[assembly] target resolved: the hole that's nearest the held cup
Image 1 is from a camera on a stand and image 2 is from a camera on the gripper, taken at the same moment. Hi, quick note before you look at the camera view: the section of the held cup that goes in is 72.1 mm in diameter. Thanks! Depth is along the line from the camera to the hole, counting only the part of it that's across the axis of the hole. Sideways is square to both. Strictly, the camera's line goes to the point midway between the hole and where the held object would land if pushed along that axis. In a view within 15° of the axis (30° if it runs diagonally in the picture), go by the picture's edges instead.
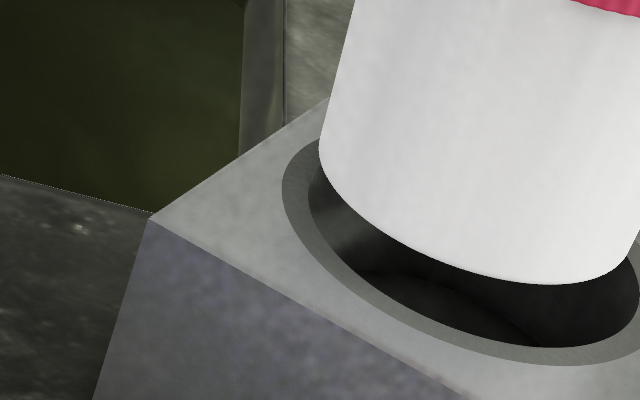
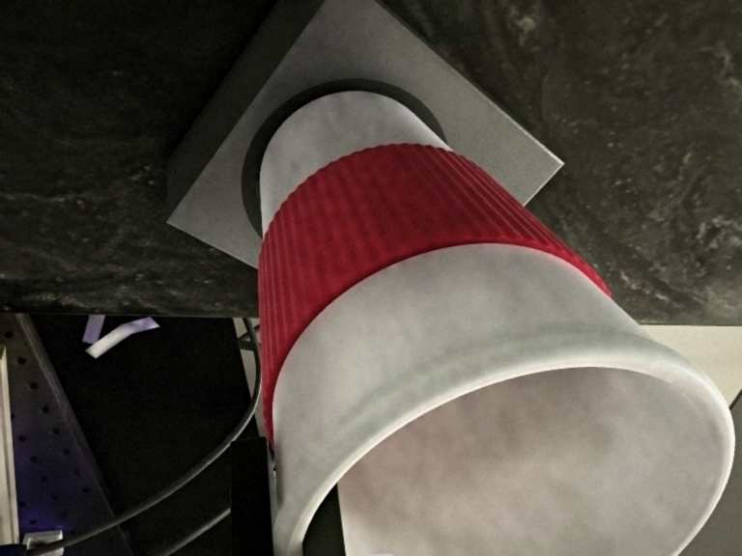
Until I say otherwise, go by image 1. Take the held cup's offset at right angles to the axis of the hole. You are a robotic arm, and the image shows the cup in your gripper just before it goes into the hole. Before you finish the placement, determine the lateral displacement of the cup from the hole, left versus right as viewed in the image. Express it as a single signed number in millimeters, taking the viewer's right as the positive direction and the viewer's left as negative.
-3.8 mm

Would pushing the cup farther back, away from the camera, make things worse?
Yes

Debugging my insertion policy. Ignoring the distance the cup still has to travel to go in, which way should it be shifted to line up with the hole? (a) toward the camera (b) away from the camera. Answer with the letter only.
a

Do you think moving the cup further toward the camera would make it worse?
No

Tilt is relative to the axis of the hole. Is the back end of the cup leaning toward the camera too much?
No
